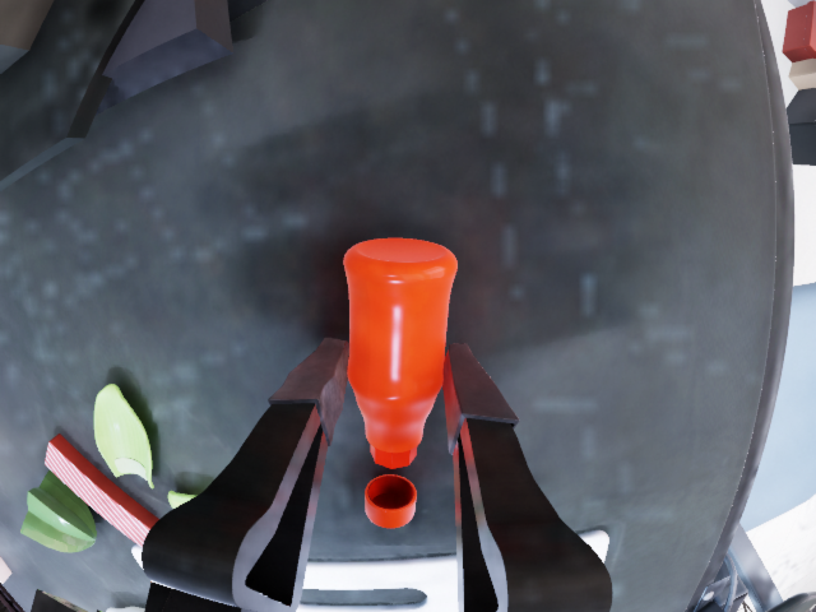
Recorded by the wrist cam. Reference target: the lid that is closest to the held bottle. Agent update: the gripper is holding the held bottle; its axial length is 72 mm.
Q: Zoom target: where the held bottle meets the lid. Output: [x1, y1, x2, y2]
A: [180, 280, 490, 590]
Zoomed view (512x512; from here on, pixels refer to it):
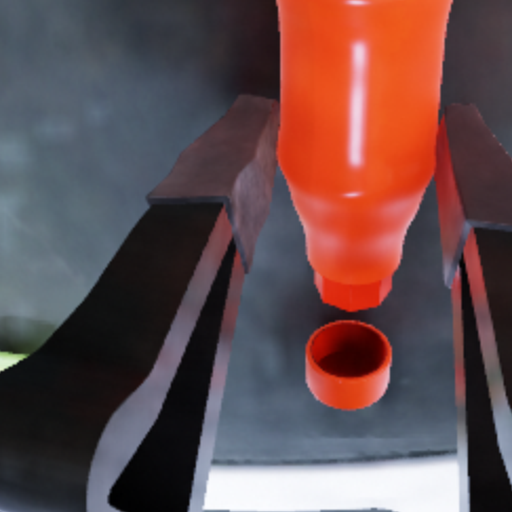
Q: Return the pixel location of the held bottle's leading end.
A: (353, 285)
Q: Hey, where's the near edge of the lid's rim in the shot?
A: (347, 376)
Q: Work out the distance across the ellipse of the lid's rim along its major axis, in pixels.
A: 72
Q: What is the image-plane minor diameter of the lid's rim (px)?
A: 52
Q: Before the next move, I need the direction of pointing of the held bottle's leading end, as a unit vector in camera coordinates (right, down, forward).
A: [-0.05, 0.92, 0.39]
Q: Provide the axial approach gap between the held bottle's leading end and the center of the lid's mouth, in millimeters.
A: 26.1
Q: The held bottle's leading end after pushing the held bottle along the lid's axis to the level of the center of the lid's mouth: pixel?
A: (349, 364)
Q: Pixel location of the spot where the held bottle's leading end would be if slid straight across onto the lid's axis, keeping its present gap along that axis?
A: (352, 270)
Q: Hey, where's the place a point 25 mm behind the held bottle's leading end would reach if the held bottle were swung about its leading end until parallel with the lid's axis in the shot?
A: (357, 189)
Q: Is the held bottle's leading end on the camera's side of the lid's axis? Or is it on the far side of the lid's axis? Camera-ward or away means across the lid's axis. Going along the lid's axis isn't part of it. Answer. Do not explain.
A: Camera's side
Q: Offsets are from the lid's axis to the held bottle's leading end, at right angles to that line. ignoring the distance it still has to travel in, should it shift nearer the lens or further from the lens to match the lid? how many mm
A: further from the lens, 4.9 mm
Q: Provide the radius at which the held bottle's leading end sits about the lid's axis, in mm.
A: 4.9
